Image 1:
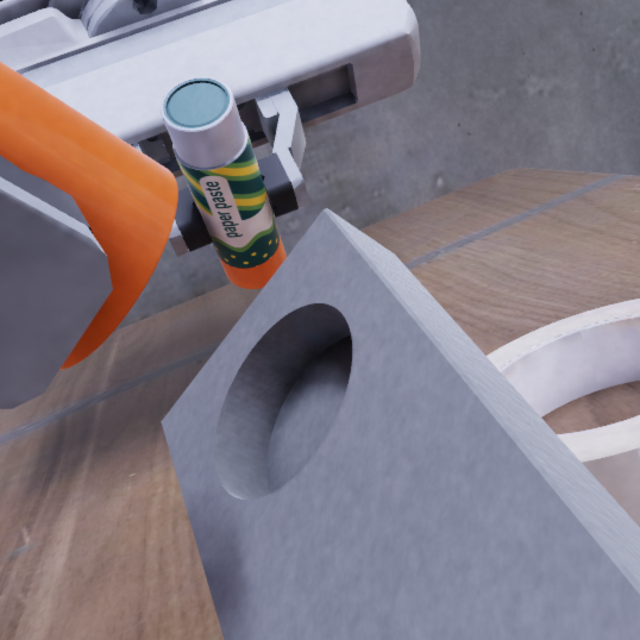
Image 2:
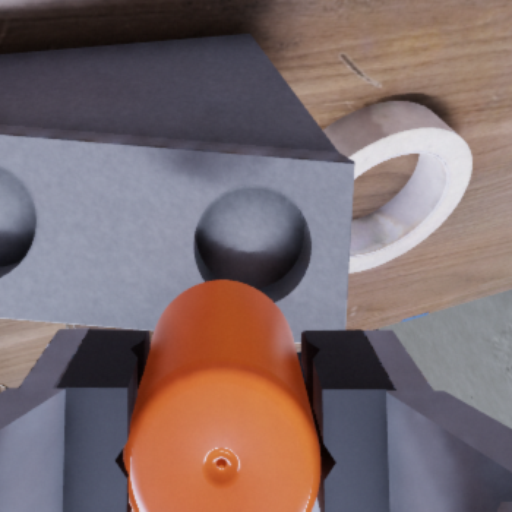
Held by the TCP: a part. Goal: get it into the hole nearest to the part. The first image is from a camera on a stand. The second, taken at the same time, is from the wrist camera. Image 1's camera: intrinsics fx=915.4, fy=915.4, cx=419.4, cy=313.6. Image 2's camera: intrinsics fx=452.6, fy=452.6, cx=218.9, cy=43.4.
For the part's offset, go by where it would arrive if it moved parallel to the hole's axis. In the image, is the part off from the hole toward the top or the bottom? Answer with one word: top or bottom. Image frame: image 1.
top
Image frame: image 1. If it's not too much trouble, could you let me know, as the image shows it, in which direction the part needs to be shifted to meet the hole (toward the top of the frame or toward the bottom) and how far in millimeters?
Toward the bottom of the frame, 5 mm
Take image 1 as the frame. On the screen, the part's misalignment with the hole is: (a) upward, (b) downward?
(a) upward
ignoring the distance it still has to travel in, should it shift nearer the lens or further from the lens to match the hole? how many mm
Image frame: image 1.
further from the lens, 10 mm
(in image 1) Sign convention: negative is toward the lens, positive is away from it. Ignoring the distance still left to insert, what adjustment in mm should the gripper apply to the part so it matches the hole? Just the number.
10
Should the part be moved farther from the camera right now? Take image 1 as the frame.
Yes
